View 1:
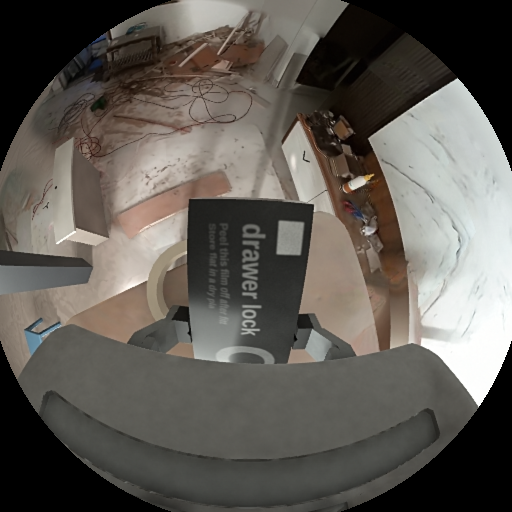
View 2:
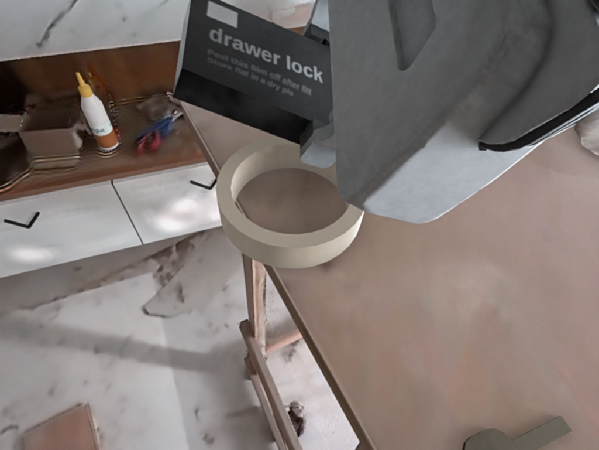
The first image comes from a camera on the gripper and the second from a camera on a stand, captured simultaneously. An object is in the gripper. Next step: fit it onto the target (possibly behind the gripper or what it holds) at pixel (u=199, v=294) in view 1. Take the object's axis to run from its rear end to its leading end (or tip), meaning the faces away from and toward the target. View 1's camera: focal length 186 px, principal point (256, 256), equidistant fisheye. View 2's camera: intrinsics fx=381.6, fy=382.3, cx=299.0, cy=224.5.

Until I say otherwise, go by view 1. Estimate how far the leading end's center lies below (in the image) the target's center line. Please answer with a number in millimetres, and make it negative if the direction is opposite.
8.7
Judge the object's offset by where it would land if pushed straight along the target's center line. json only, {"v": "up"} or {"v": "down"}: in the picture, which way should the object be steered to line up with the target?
{"v": "up"}
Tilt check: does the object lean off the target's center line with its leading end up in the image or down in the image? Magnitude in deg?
Up, 24°
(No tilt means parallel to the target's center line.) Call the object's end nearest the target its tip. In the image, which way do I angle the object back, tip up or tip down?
Tip down
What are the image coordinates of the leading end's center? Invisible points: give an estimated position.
(240, 314)
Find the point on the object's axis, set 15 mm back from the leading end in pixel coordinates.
(239, 329)
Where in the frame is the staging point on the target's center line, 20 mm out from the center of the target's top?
(198, 298)
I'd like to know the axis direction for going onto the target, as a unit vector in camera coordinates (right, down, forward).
[-0.25, 0.05, 0.97]
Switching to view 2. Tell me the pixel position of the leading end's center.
(306, 108)
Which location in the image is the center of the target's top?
(292, 184)
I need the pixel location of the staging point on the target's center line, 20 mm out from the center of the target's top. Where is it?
(293, 160)
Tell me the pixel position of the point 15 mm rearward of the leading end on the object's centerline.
(319, 90)
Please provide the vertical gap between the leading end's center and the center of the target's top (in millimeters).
34.9 mm
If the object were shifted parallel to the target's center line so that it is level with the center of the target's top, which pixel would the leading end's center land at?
(302, 153)
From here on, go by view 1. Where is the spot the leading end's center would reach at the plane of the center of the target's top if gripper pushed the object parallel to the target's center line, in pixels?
(233, 304)
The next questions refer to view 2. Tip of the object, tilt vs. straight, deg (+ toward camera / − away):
-9°
